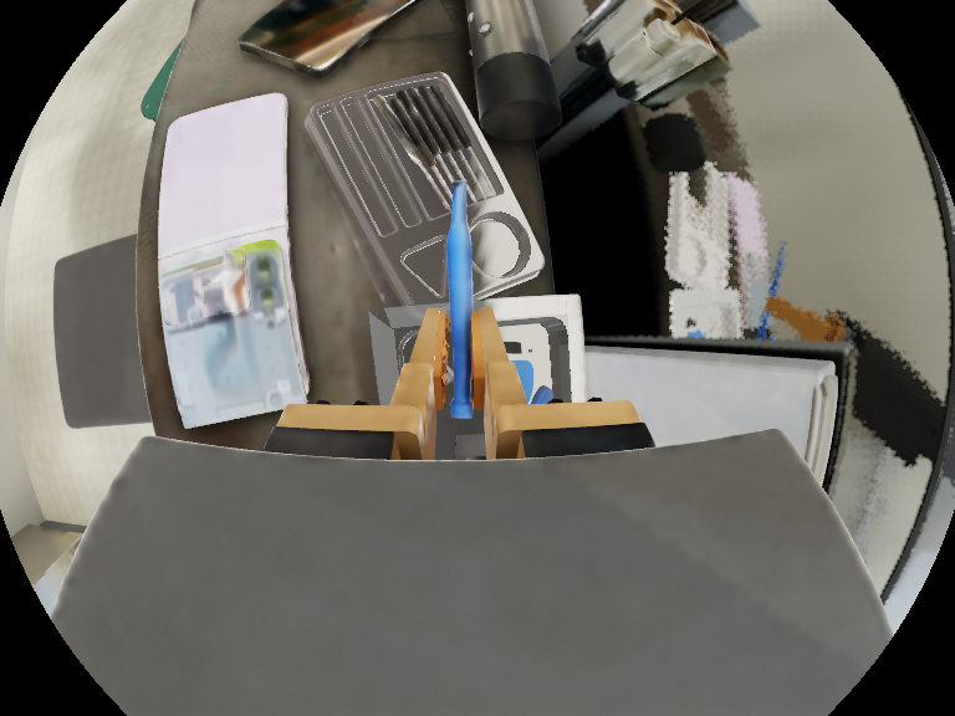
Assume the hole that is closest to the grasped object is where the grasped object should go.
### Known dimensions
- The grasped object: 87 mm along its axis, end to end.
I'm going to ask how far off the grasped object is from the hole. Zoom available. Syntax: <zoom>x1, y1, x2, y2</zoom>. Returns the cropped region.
<zoom>390, 310, 550, 470</zoom>
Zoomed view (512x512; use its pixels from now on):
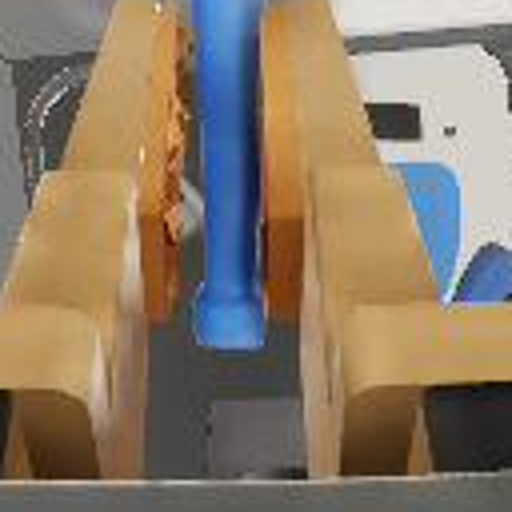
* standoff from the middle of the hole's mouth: 20.4 mm
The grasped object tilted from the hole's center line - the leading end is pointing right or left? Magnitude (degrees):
1° left
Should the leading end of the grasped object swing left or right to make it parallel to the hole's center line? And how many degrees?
1° right
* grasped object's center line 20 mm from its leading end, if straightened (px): (222, 196)
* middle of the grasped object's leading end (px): (230, 348)
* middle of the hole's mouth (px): (277, 479)
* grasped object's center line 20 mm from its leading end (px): (226, 208)
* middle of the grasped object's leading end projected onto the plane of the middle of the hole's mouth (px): (238, 482)
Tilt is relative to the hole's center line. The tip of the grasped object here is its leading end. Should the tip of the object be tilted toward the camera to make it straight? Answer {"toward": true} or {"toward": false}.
{"toward": true}
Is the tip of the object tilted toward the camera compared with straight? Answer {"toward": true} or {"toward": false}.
{"toward": false}
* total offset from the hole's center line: 5.1 mm
